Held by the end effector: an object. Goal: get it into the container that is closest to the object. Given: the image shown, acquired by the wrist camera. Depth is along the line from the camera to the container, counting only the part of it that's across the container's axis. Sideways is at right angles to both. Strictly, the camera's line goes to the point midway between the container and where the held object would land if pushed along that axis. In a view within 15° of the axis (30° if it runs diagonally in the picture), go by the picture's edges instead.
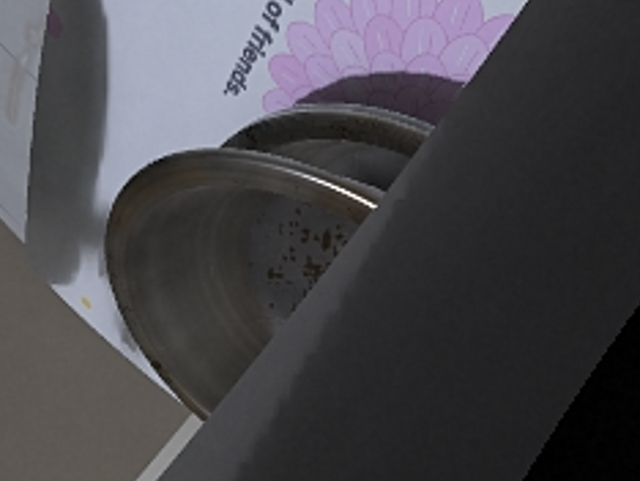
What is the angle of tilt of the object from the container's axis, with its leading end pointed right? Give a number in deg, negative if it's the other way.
-0.4
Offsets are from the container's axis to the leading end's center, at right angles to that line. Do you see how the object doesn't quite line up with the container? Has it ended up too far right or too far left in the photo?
It's ended up too far left.
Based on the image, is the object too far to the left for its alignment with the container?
Yes
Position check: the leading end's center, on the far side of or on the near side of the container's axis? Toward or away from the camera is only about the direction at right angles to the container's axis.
near side
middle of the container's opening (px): [366, 306]
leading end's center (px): [357, 289]
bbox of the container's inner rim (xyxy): [210, 139, 555, 424]
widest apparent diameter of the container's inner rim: 373 px
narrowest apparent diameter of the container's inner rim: 250 px
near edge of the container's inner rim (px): [451, 176]
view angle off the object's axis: 48.8°
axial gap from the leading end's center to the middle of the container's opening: 1.3 mm
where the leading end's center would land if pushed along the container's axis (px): [359, 288]
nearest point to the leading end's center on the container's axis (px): [365, 308]
